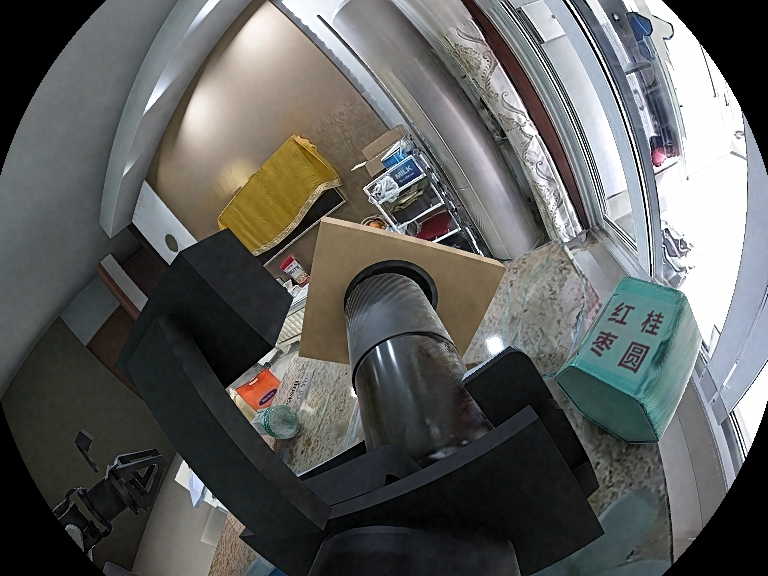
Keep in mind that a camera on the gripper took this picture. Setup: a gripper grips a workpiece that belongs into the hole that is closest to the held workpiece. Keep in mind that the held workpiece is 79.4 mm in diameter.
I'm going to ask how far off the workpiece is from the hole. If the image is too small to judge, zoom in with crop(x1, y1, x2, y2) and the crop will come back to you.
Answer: crop(300, 210, 660, 570)
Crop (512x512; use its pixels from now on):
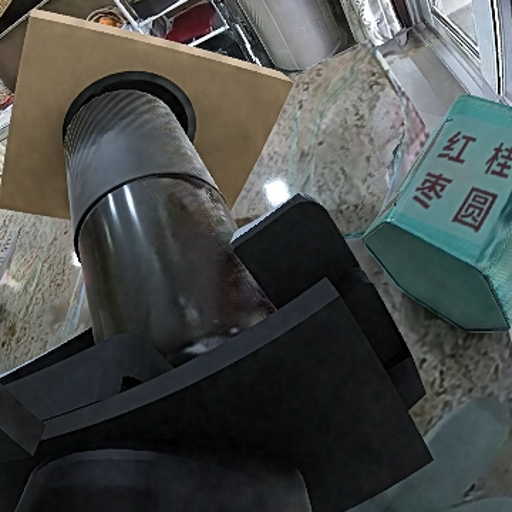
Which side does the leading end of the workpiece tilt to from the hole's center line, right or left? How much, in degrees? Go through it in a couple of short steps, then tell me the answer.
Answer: Leading end at x=123, y=144
50 mm back along its center line: x=137, y=187
If it were straight, that would be at x=133, y=190
The difference has a component of 4.4 px right
At about 1.76 px/mm, that's 4.4 / 1.76 = 2.5 mm
Its tail end leans asin(2.5 / 50) = 3° that way, so its leading end points left
Answer: 3 degrees left
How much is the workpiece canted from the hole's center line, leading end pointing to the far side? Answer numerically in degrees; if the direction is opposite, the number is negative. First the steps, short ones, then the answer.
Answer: Leading end at x=123, y=144
50 mm back along its center line: x=137, y=187
If it were straight, that would be at x=133, y=190
The difference has a component of 2.7 px to the near side
At about 1.34 px/mm, that's 2.7 / 1.34 = 2.0 mm
Its tail end leans asin(2.0 / 50) = 2° that way, so its leading end points to the far side
Answer: 2
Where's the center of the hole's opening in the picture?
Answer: x=130, y=134
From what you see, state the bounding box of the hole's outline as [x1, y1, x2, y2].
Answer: [70, 79, 188, 181]
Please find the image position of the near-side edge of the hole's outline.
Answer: x=117, y=80
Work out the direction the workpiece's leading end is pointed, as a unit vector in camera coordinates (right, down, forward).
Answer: [-0.15, -0.41, 0.90]
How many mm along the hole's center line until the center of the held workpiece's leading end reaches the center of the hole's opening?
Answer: 10.8 mm
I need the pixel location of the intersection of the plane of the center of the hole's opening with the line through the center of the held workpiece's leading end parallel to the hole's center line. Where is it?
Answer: x=121, y=136
